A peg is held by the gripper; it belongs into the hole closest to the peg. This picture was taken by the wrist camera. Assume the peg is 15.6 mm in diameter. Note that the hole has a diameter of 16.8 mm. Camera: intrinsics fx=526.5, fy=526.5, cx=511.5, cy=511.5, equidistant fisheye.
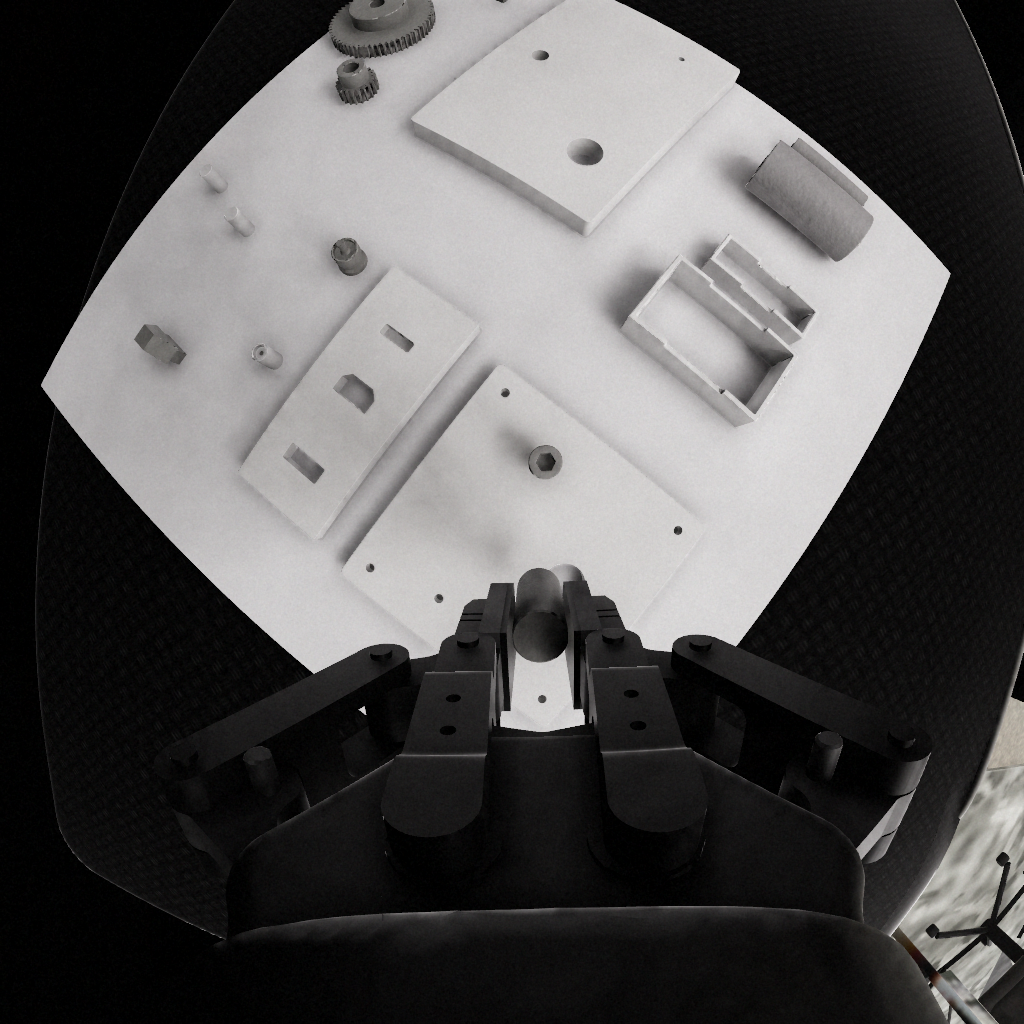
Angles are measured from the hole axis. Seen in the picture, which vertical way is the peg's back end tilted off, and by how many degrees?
Down, 6°
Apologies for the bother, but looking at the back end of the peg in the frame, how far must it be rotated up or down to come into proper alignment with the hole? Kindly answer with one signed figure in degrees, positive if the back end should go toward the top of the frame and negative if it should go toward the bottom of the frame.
+6°
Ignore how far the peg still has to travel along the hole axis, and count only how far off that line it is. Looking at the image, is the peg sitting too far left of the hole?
Yes
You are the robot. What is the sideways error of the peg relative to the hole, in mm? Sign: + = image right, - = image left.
-11.2 mm
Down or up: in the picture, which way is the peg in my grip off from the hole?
up
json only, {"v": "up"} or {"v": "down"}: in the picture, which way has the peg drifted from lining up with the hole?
{"v": "up"}
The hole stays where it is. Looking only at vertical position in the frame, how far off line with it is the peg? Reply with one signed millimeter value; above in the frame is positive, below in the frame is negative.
+2.1 mm
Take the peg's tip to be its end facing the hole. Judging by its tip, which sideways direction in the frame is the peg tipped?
Right
